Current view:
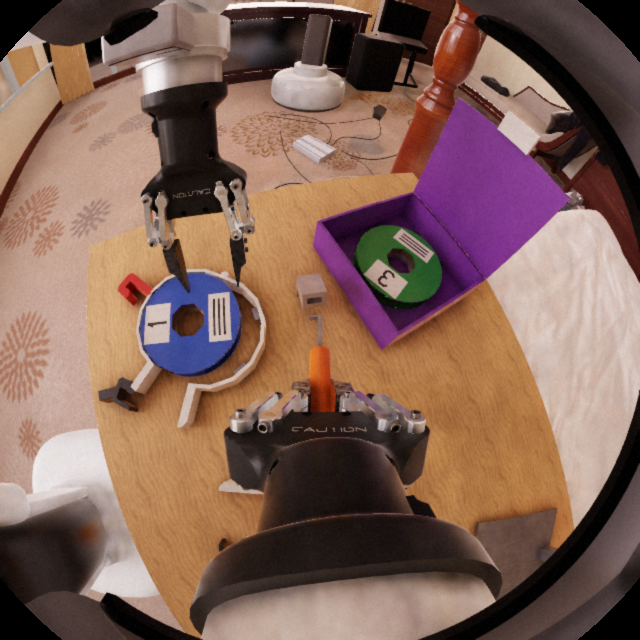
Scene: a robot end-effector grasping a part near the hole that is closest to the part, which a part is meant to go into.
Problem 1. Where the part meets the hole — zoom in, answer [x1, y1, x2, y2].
[260, 270, 360, 370]
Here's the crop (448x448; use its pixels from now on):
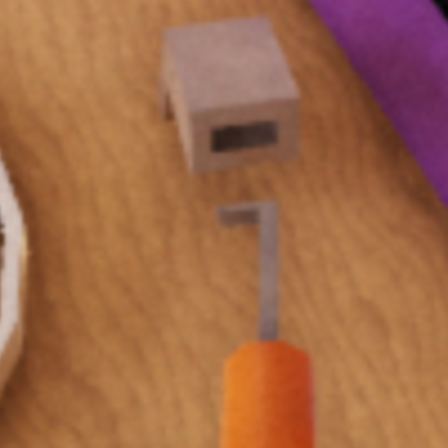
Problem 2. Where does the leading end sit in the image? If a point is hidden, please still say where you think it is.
(247, 210)
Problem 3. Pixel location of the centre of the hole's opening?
(245, 136)
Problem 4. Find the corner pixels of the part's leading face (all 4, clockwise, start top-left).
(215, 205), (276, 199), (279, 216), (218, 221)
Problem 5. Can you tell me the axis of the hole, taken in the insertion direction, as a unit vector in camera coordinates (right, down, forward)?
[-0.22, -0.64, 0.74]
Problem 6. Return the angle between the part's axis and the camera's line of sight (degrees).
40
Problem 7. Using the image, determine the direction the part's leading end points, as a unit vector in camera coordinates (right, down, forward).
[0.00, -0.65, 0.76]
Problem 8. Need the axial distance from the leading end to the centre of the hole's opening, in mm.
25.4
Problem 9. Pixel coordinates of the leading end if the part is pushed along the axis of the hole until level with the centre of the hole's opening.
(225, 144)
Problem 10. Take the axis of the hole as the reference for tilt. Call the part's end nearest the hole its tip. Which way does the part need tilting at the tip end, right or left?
Left
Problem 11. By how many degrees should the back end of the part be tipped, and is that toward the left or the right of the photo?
12°, toward the right.
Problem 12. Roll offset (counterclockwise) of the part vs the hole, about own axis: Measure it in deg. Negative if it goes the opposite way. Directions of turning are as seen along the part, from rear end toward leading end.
+7
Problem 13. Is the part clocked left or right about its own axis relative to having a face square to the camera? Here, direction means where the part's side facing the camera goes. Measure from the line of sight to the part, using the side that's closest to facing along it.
left
